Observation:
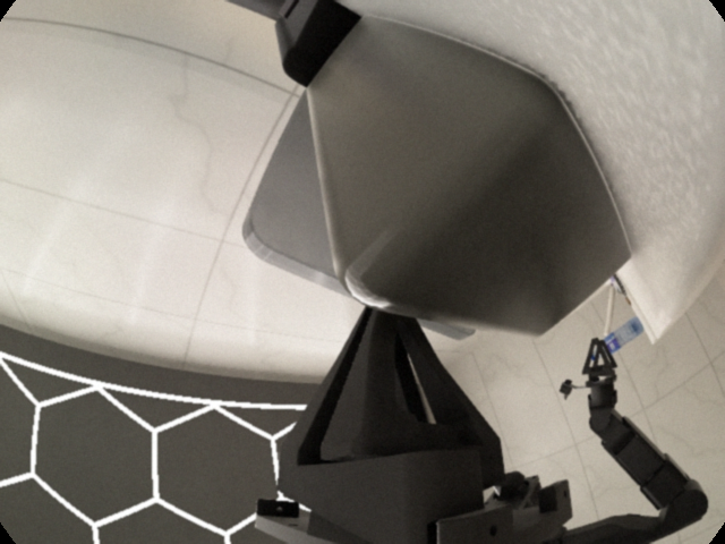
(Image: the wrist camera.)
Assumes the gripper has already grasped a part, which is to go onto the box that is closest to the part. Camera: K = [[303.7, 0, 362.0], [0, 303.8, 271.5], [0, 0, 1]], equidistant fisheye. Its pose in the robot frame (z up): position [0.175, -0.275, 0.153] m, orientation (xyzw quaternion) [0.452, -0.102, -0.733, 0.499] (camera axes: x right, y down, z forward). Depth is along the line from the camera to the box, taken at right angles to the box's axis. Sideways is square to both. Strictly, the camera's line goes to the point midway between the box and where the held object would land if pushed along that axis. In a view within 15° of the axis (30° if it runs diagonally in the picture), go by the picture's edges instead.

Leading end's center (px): (378, 179)
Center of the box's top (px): (413, 186)
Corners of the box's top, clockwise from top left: (305, 84), (432, 157), (542, 341), (338, 303)
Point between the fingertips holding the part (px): (386, 302)
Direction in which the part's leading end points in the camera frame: [0.60, -0.53, -0.60]
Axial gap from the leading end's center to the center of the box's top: 17.9 mm
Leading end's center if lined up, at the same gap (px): (395, 206)
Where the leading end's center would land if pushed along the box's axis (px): (393, 159)

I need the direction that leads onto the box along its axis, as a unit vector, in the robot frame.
[0.00, 0.00, -1.00]

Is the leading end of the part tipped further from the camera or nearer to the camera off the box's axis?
Nearer

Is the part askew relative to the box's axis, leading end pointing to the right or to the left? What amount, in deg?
4.3° right

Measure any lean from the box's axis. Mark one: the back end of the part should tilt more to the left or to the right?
right

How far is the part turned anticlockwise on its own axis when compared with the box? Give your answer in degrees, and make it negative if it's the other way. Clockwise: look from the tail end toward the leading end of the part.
8.5

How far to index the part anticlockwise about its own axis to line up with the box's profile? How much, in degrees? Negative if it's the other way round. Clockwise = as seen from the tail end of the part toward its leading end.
-8.5

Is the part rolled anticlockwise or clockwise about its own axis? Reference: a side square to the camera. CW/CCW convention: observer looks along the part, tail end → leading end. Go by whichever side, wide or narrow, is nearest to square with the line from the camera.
Clockwise

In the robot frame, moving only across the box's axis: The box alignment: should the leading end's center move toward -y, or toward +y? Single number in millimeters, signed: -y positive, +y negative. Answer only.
15.1

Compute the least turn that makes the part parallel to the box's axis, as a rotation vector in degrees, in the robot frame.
[4, 4, 0]

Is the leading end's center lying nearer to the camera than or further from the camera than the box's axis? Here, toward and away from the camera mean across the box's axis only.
Further
